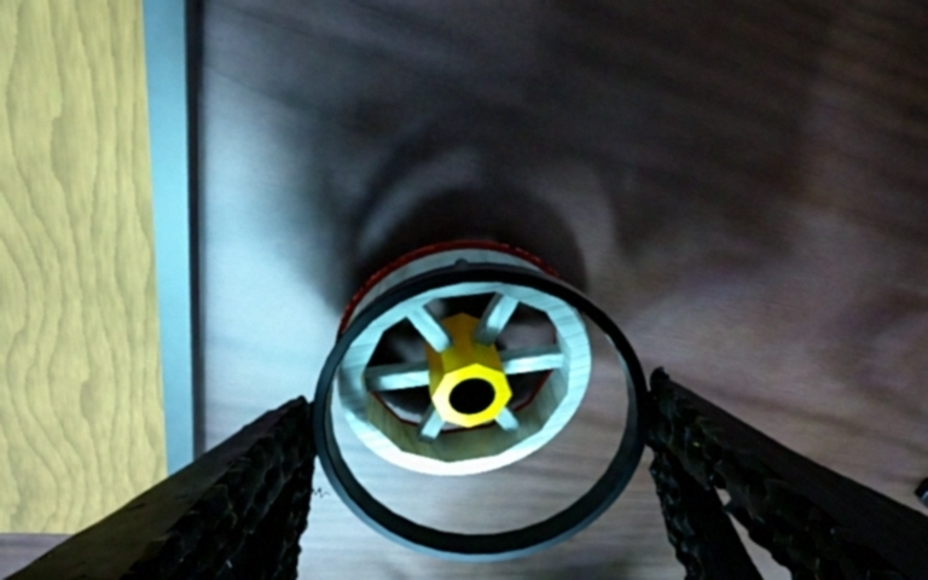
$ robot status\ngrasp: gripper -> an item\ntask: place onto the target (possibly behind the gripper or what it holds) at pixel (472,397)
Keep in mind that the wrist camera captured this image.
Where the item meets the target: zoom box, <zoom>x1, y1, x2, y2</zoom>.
<zoom>120, 100, 600, 580</zoom>
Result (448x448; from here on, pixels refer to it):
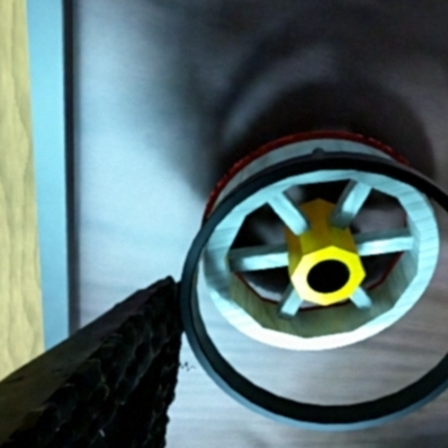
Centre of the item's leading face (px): [336, 295]
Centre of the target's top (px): [328, 277]
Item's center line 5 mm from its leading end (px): [337, 307]
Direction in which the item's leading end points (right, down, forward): [-0.02, -0.30, 0.95]
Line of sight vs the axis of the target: 42°
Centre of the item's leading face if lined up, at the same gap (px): [334, 302]
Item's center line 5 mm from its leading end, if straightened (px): [339, 310]
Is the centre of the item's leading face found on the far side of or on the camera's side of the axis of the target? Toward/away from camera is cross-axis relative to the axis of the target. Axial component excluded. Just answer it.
Camera's side
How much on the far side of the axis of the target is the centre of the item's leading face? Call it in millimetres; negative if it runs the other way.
-2.1
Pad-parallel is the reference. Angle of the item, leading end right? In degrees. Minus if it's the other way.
0
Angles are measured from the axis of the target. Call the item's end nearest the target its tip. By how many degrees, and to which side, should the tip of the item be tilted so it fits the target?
5° to the left
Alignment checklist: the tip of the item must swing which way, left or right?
left
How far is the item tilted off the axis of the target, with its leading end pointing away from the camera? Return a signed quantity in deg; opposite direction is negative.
11
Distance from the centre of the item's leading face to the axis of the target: 2.2 mm
